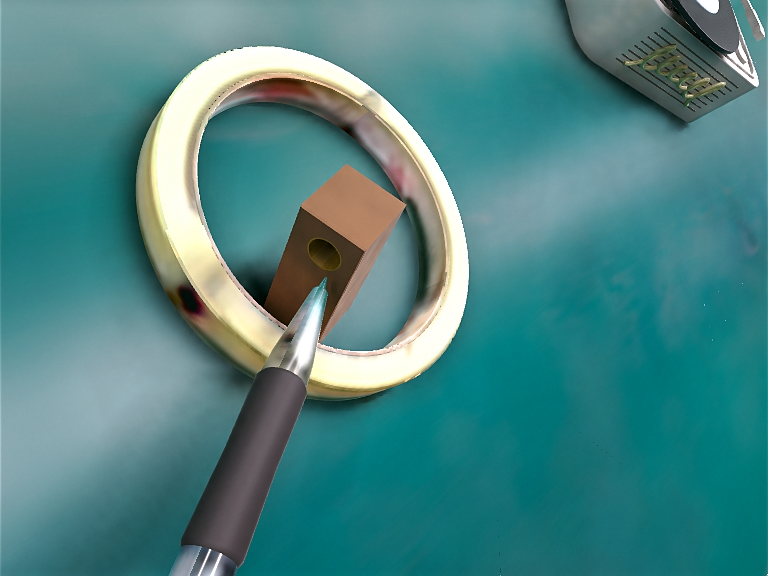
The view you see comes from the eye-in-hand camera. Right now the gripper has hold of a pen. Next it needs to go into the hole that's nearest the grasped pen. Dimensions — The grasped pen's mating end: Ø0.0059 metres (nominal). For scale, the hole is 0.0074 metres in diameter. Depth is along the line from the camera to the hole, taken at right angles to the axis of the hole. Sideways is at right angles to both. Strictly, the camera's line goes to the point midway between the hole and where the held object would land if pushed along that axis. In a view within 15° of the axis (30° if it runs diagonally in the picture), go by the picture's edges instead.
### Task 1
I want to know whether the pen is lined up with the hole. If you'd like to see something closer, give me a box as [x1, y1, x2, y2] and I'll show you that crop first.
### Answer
[230, 190, 410, 370]
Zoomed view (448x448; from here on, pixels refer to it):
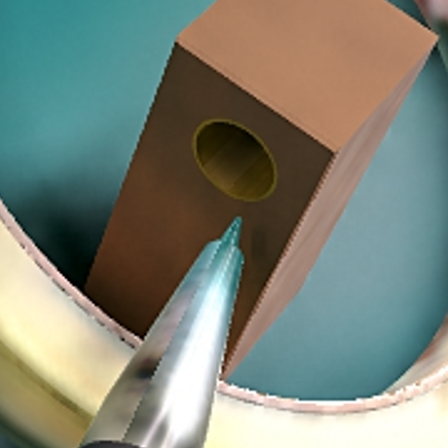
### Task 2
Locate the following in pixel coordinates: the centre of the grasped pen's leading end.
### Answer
(238, 219)
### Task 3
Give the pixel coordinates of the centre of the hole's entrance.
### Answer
(234, 160)
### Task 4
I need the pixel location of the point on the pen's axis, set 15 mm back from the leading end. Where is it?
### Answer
(180, 358)
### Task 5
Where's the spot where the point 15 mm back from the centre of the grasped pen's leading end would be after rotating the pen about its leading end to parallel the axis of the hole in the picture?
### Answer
(134, 333)
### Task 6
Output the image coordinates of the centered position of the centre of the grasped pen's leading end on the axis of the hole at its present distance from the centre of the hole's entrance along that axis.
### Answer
(216, 179)
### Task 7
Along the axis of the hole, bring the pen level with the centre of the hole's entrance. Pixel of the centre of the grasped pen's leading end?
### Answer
(256, 199)
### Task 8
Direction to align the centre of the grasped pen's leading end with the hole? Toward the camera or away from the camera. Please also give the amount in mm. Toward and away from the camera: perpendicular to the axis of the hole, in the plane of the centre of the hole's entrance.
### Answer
1.7 mm toward
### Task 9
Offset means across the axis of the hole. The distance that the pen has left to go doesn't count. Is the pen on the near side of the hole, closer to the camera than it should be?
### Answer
No
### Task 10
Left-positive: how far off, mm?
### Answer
-3.5 mm
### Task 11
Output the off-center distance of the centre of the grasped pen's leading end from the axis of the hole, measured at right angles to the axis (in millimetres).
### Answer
3.9
